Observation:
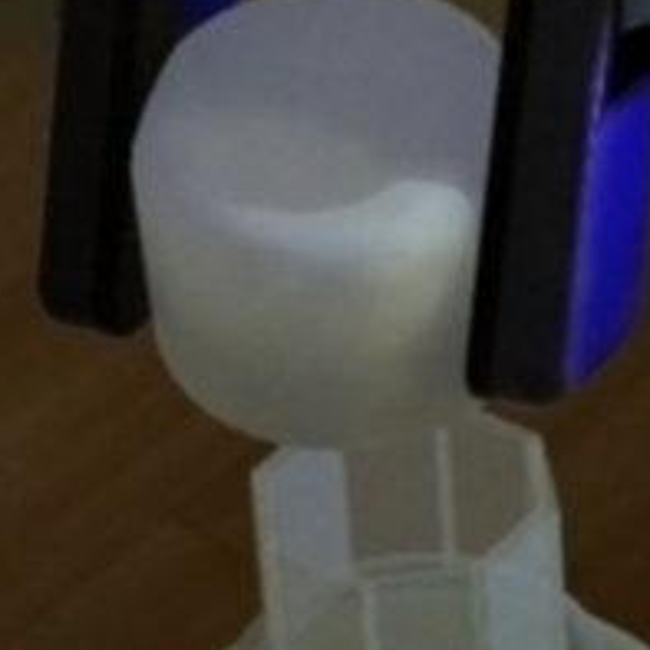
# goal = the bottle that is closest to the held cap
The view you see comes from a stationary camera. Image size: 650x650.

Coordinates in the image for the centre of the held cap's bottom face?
(353, 300)
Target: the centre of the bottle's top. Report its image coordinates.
(404, 490)
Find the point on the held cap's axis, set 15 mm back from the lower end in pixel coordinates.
(332, 151)
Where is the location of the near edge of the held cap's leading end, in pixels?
(364, 451)
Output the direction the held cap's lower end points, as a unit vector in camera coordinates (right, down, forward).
[0.08, 0.71, 0.70]
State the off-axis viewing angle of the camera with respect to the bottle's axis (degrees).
52°
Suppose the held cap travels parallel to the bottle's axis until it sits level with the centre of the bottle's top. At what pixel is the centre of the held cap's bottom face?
(366, 489)
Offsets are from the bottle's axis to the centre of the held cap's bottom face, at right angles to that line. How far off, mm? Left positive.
2.7 mm
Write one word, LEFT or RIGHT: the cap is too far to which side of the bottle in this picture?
LEFT
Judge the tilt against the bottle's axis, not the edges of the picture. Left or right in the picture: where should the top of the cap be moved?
Right
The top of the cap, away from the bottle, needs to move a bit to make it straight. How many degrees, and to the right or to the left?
3° to the right
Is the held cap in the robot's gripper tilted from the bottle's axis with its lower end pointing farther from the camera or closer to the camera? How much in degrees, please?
Farther, 11°
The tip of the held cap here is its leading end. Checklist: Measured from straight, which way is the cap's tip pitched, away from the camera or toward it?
The tip is pitched 11° away from the camera.
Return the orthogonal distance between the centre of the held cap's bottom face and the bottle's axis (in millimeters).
2.7 mm
